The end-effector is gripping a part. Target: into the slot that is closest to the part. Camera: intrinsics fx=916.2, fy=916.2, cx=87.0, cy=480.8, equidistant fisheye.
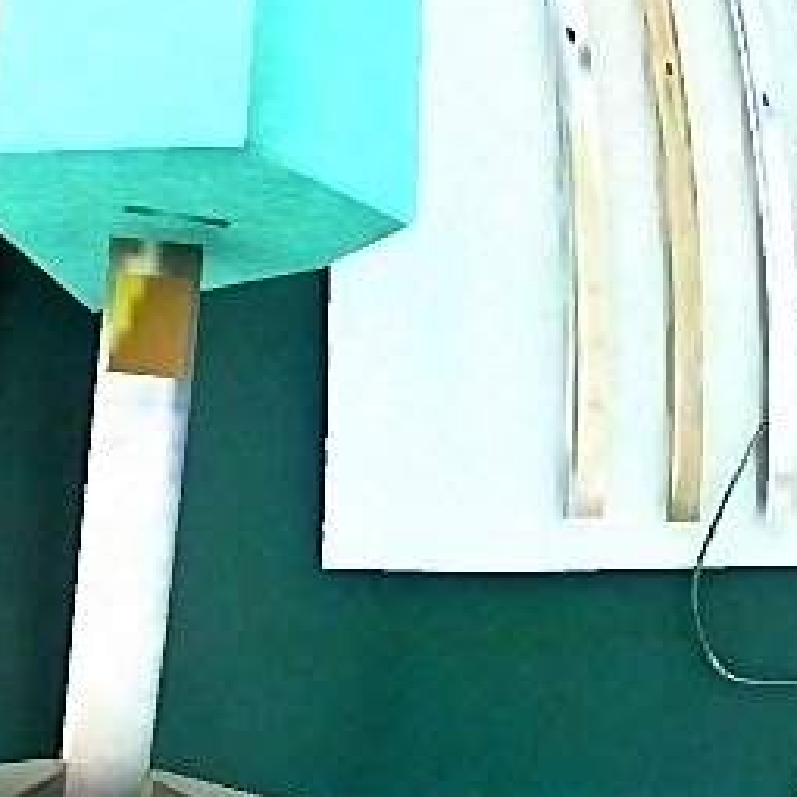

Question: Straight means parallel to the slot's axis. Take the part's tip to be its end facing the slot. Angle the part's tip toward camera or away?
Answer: away
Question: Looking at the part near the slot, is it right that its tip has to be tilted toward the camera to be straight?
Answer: No
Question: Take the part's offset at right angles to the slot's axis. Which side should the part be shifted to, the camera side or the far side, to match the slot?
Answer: The camera side, 5.9 mm.
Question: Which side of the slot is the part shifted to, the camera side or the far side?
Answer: The far side, 5.9 mm.
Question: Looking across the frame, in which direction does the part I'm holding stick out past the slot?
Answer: To the left.
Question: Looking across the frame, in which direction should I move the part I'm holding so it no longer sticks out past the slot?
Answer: To the right.
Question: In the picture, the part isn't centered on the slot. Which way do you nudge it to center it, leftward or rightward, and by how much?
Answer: Rightward, 1.8 mm
